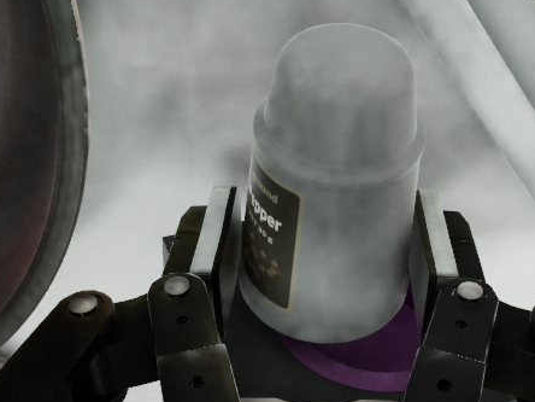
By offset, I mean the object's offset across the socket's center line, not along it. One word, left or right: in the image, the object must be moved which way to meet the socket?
right
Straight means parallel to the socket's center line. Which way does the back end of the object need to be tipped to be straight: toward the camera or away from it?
The back end needs to be tipped away from the camera.
